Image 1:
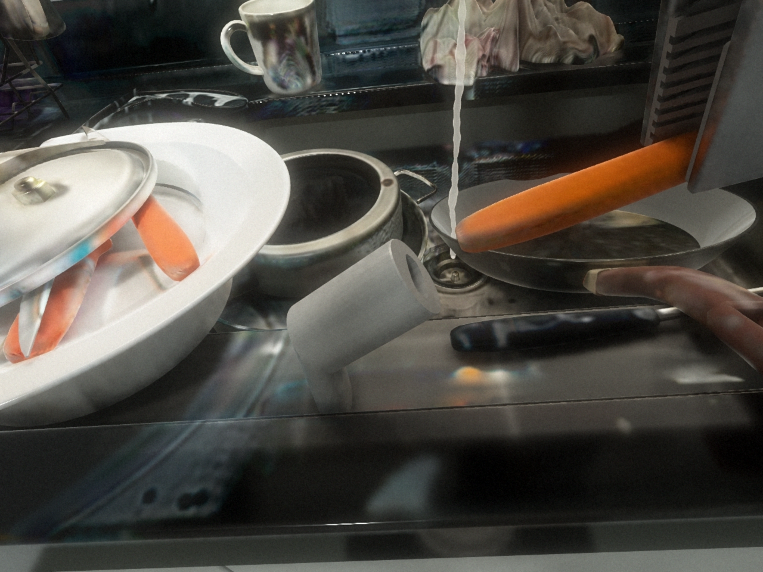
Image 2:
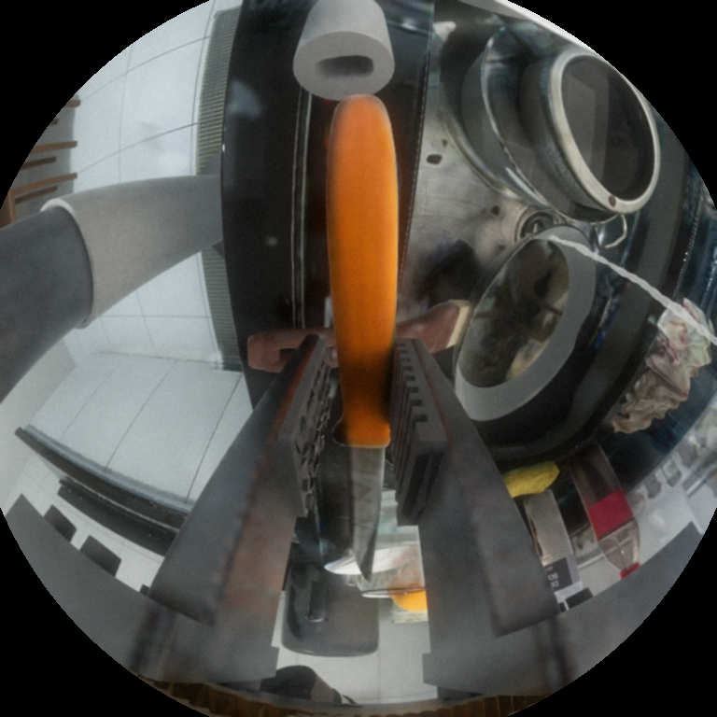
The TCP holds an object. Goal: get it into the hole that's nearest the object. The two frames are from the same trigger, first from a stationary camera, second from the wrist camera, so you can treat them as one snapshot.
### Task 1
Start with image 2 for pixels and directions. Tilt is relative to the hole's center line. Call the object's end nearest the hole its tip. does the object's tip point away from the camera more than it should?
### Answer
no

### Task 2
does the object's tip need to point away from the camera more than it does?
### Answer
yes

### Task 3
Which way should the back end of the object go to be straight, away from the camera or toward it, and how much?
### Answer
Toward the camera, 16 degrees.

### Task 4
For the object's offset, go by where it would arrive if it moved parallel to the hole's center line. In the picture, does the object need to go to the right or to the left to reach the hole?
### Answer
It needs to go to the left.
